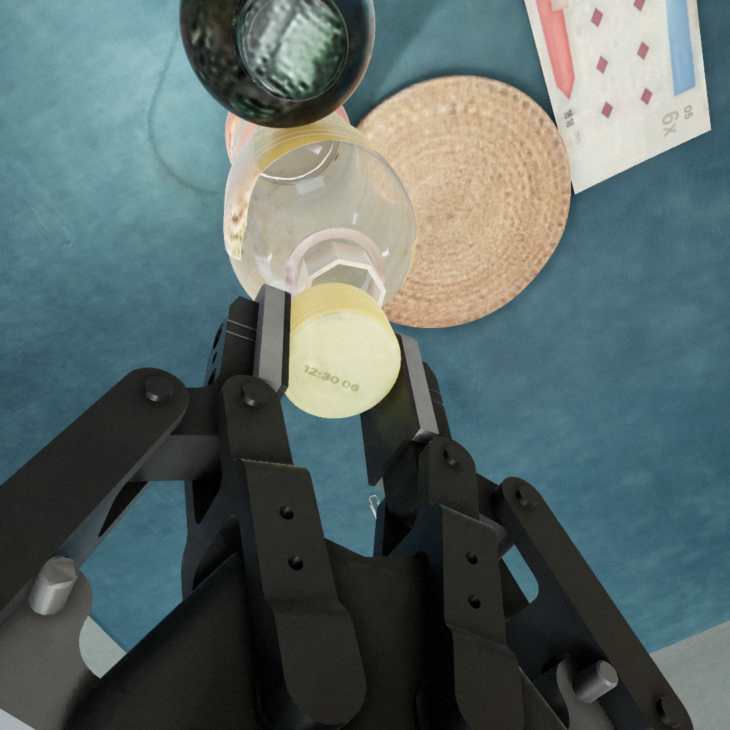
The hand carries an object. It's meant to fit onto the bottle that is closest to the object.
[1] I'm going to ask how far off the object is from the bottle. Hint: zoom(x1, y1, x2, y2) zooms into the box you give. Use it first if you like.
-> zoom(180, 210, 390, 420)
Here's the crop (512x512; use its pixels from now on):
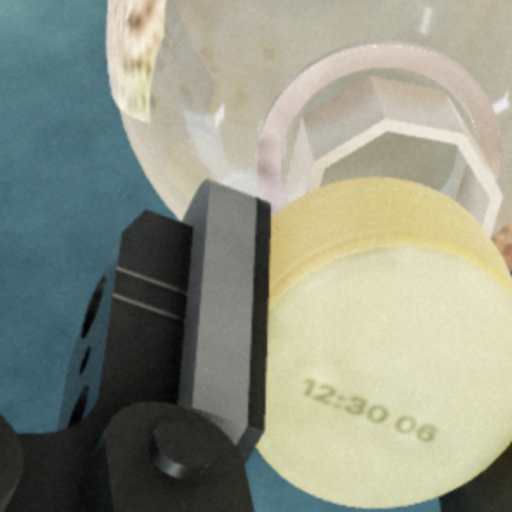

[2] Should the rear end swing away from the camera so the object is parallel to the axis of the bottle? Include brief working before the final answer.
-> If it were straight, the object would be seen about 30° from end-on
It's seen about 27° from end-on
Its rear end leans 30 - 27 = 3° toward the camera, so its leading end points away from the camera
Answer: Yes

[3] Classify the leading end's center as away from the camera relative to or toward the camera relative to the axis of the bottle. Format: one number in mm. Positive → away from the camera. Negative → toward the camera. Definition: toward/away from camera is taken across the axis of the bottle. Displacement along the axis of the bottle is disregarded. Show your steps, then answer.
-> Leading end at (367, 308), bottle at (399, 216)
Gap along the axis ≈ 22.5 mm
Pushed straight on, it lands at (341, 217)
Its miss has a component of 17.2 px toward the camera
Scale that way ≈ 7.6 px/mm
Offset = 17.2 / 7.6 = 2.3 mm
Answer: -2.3

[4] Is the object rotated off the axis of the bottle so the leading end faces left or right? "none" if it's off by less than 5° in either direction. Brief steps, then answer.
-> Leading end at (367, 308)
10 mm back along its center line: (381, 351)
If it were straight, that would be at (381, 355)
The difference has a component of 1.8 px right
At about 9.85 px/mm, that's 1.8 / 9.85 = 0.2 mm
Its rear end leans asin(0.2 / 10) = 1° that way, so its leading end points left
Answer: none
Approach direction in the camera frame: [-0.18, -0.51, 0.84]
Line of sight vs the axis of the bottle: 27°
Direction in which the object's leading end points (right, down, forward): [-0.19, -0.47, 0.86]
